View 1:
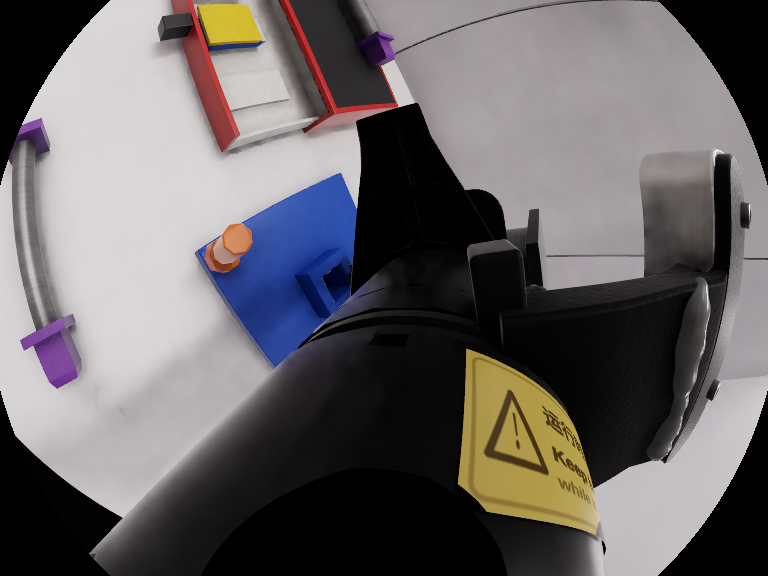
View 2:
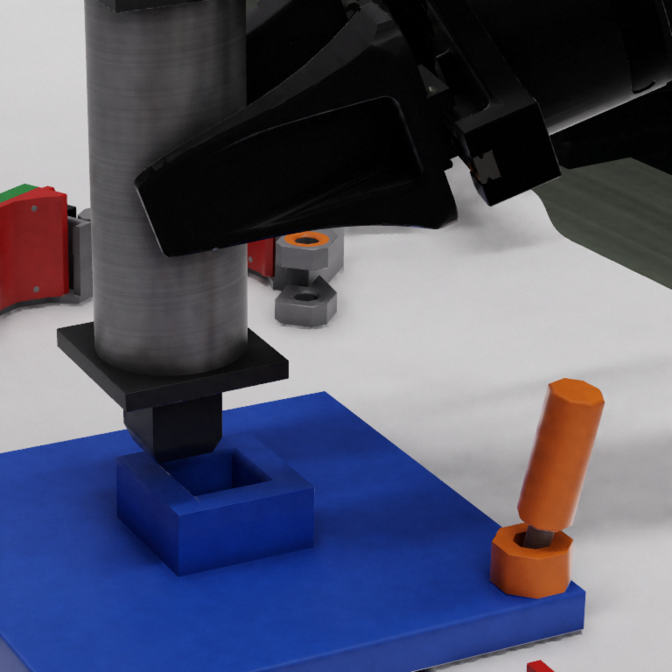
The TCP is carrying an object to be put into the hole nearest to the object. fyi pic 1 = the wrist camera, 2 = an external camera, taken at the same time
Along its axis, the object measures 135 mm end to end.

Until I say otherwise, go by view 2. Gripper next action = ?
Shift the object 1.10 cm to the right and 0.09 cm away from the viewer. Then guide it straight in.
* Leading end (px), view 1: [355, 278]
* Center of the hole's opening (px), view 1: [338, 282]
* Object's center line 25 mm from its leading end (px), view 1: [380, 276]
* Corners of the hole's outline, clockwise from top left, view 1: [321, 278], [340, 261], [352, 285], [335, 303]
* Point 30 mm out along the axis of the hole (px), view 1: [367, 281]
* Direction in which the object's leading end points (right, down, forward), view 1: [-0.79, 0.04, 0.61]
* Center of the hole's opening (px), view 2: [214, 471]
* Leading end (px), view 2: [173, 446]
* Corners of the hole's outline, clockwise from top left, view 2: [158, 463], [233, 447], [271, 479], [194, 495]
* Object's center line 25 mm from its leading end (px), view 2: [171, 361]
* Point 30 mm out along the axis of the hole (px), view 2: [215, 368]
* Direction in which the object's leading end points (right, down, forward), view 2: [-0.01, 0.92, 0.40]
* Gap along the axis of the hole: 0.76 cm
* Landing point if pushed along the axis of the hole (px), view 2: [173, 472]
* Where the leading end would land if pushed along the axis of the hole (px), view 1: [348, 279]
